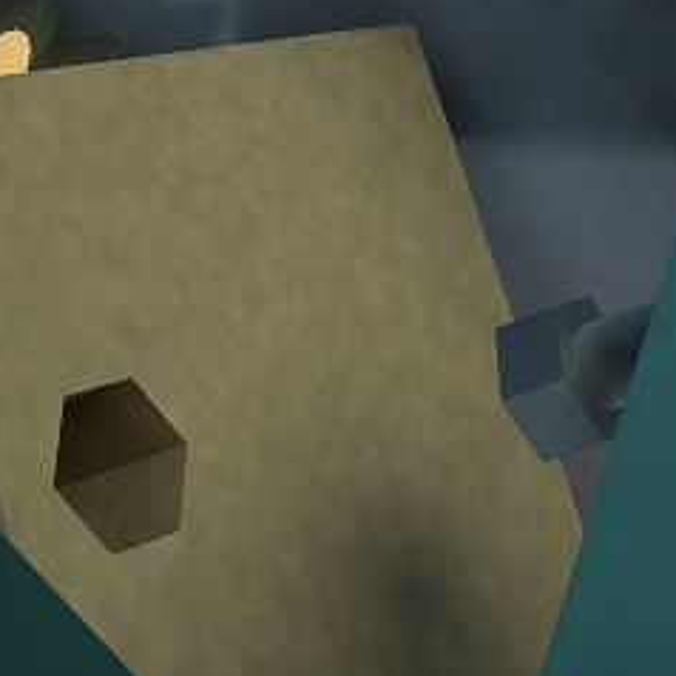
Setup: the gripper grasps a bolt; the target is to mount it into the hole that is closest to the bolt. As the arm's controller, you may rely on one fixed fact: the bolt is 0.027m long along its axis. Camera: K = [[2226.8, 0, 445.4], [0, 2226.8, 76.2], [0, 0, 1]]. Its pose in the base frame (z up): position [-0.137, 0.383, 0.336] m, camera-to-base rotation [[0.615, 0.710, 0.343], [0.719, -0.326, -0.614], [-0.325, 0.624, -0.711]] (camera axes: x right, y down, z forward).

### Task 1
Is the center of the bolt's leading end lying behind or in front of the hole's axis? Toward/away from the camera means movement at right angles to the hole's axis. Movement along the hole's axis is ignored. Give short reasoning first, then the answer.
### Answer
Leading end at [536, 389], hole at [122, 464]
Gap along the axis ≈ 27.4 mm
Pushed straight in, it lands at [272, 474]
Its miss has a component of 140.8 px away from the viewer
Scale that way ≈ 9.93 px/mm
Offset = 140.8 / 9.93 = 14.2 mm
Answer: Behind
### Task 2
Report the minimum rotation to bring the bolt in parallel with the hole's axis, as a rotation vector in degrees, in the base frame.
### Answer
[10, 0, 5]
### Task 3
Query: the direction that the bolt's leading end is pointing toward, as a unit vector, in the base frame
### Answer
[-0.09, -0.98, 0.18]
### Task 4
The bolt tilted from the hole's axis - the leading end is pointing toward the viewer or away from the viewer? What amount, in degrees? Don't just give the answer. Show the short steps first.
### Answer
If it were straight, the bolt would be seen about 51° from end-on
It's seen about 63° from end-on
Its rear end leans 63 - 51 = 12° away from the viewer, so its leading end points toward the viewer
Answer: Toward, 12°
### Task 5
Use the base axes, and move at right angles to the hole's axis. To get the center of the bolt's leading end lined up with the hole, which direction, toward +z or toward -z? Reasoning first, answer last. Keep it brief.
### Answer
Move toward the bottom of the picture ≈ -4.2 mm, along [0.82, 0.00, 0.58]
Move away from the viewer ≈ -14.2 mm, along [0.58, 0.00, -0.82]
z: -4.2 × 0.58 + -14.2 × -0.82 = 9.2 mm
Answer: +z
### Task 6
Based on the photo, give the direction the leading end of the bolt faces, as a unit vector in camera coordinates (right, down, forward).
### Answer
[-0.82, 0.37, 0.44]
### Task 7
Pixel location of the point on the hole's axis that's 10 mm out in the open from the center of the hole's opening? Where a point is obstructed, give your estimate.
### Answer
[212, 433]
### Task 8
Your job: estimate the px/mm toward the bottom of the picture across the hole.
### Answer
13.9
